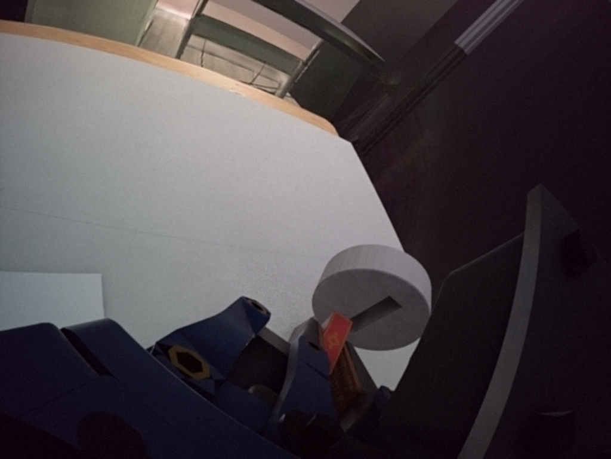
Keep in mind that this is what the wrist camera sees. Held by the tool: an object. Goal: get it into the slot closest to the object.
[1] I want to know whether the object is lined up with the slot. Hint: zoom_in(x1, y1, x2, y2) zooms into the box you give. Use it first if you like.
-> zoom_in(240, 170, 470, 400)
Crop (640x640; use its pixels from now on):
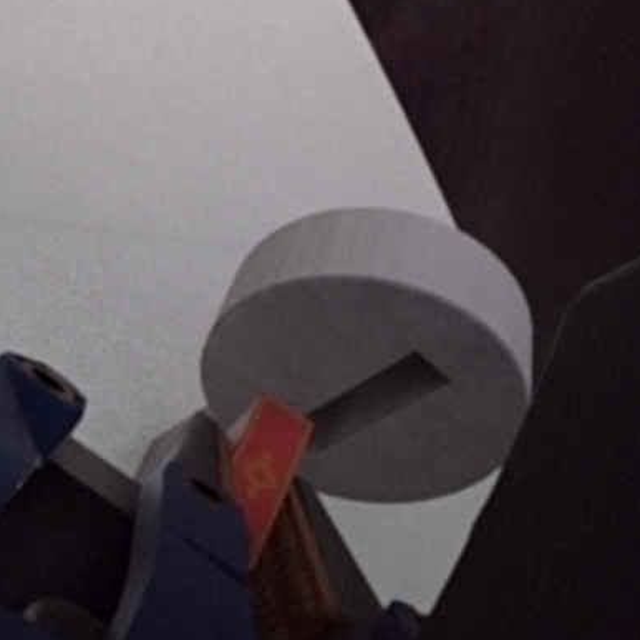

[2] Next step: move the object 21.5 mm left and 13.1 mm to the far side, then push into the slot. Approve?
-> No. That move goes the wrong way. Swing the object's rear end 4° right and 5° to the far side, pivoting on its leading end. Turn it 12° clockwise, as seen from its rear end. Shift the object 21.5 mm right and 13.1 mm to the far side. Then push it straight in.
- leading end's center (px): (231, 467)
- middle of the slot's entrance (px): (360, 407)
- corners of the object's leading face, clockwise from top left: (264, 390), (315, 423), (204, 527), (162, 500)
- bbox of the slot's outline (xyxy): [277, 350, 452, 455]
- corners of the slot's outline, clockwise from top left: (277, 429), (415, 350), (452, 381), (312, 455)
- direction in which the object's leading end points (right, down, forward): [0.38, -0.43, 0.82]
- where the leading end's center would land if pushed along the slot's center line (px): (277, 342)
